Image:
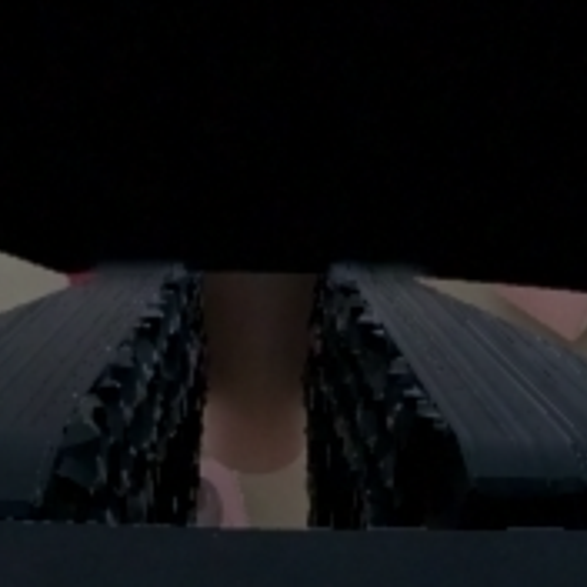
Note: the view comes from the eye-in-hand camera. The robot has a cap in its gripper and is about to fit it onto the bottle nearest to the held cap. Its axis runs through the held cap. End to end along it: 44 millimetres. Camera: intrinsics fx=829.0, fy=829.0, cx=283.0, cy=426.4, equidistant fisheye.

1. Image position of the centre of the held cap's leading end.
[255, 429]

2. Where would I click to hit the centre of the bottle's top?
[191, 498]

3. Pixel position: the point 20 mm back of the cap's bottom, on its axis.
[256, 345]

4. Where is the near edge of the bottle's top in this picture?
[191, 522]

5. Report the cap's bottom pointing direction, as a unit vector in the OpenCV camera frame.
[-0.04, 0.58, 0.81]

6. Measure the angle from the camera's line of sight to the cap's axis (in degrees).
36

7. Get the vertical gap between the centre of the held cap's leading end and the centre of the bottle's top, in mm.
22

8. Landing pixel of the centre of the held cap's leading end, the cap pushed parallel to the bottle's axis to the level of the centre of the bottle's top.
[252, 502]

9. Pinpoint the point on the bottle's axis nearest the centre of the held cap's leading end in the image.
[185, 424]

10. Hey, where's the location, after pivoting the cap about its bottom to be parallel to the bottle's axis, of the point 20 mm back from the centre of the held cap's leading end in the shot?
[258, 344]

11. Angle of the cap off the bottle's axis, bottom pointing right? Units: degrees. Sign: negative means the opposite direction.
1

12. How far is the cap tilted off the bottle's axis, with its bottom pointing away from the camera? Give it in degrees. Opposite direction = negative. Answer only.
1
